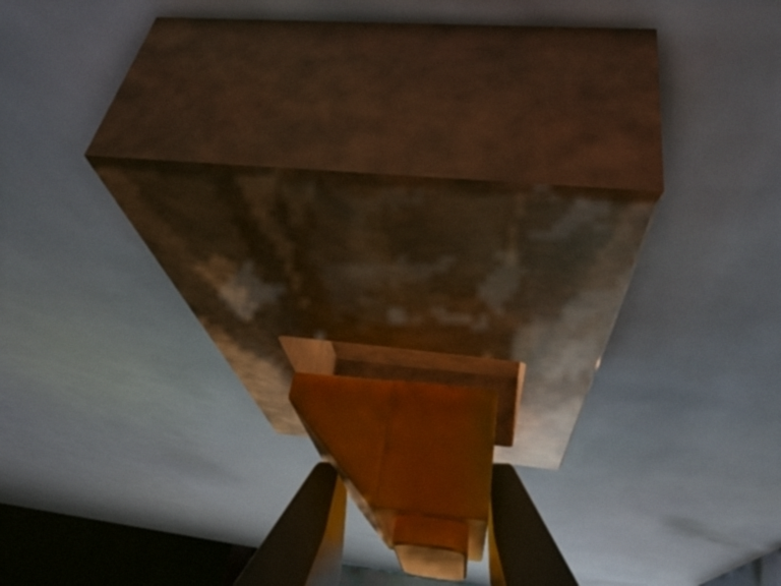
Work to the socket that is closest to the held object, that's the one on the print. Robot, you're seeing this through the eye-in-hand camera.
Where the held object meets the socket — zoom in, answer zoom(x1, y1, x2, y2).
zoom(180, 116, 650, 586)
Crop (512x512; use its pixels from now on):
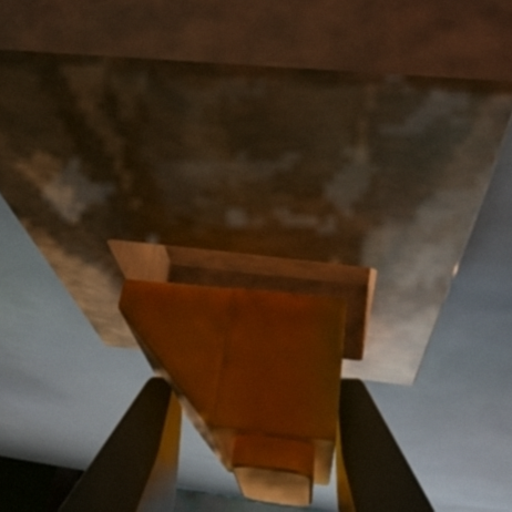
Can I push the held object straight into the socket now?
No. Shift the held object 7.1 mm closer to the camera. Then guide it straight in.
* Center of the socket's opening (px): [247, 307]
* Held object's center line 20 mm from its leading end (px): [222, 458]
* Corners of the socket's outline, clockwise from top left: [105, 238], [377, 267], [362, 361], [155, 335]
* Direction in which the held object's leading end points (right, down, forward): [0.14, -0.85, 0.50]
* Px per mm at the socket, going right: 6.6
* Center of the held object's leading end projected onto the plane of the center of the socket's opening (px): [241, 322]
